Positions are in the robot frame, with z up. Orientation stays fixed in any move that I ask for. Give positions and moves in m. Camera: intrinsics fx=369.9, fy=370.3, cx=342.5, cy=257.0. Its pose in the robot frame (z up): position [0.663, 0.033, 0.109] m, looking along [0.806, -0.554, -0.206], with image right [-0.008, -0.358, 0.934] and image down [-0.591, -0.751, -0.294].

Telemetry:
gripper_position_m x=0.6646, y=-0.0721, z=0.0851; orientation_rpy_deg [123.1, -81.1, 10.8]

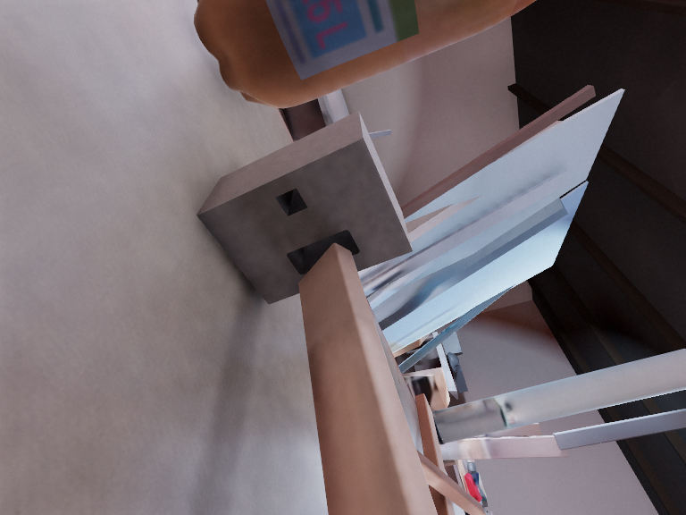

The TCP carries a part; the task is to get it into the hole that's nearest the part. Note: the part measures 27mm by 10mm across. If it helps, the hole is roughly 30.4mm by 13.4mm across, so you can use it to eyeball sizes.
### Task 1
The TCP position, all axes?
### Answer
x=0.6646, y=-0.0721, z=0.0851
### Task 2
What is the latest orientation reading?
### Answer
[123.1, -81.1, 10.8]
